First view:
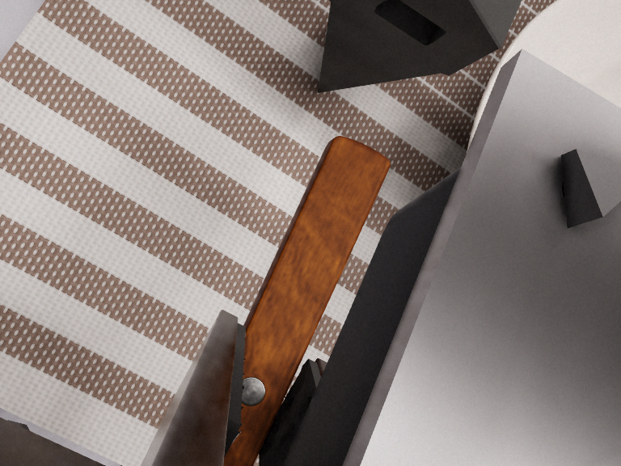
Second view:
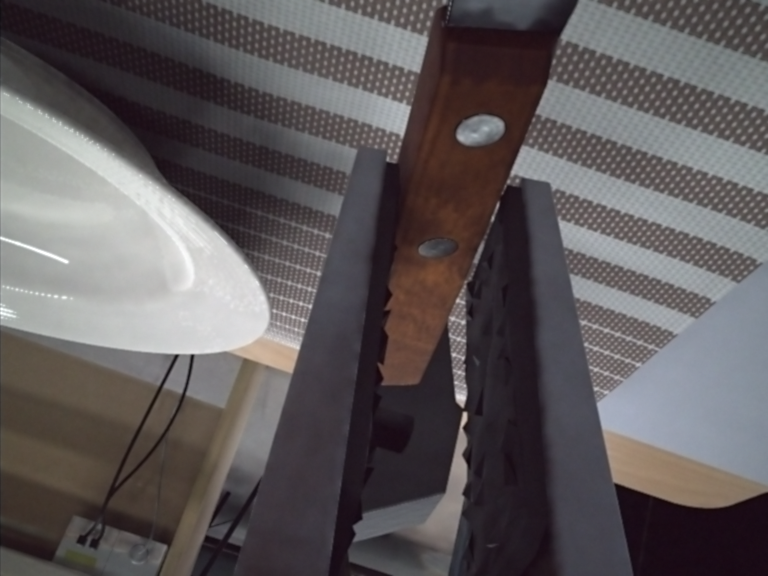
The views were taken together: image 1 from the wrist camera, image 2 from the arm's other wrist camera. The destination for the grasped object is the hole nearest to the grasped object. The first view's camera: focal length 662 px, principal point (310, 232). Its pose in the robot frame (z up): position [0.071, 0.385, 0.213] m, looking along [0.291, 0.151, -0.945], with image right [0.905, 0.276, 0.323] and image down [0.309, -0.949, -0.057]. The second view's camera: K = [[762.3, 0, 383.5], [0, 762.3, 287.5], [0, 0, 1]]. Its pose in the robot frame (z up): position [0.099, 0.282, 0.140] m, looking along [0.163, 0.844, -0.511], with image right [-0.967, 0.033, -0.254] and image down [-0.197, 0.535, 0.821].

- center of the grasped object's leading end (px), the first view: (360, 149)
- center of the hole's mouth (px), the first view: (409, 21)
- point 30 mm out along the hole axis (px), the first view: (360, 126)
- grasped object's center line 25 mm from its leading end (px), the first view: (317, 243)
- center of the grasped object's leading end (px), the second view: (387, 365)
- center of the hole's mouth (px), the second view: (380, 427)
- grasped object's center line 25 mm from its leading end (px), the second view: (403, 318)
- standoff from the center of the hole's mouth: 3.47 cm
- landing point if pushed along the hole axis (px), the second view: (371, 420)
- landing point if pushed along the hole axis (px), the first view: (416, 28)
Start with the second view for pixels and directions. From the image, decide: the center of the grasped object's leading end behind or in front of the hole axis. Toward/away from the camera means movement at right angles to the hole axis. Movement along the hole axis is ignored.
behind
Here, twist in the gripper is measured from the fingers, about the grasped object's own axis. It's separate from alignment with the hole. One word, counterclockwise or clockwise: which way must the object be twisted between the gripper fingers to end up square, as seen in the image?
clockwise
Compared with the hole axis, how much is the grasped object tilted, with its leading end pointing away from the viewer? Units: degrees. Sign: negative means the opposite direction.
3
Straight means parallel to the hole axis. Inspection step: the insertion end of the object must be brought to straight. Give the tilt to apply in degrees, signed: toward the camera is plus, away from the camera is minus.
3°
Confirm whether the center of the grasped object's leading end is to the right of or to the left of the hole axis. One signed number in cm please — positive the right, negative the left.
-0.27
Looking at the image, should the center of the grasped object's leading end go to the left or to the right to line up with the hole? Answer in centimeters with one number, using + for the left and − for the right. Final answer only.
-0.27
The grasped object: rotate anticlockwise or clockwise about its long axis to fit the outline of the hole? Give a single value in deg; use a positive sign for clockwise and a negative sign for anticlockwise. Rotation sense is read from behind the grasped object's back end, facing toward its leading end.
17
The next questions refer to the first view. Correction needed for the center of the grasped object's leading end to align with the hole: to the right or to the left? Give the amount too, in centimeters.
0.24 cm left
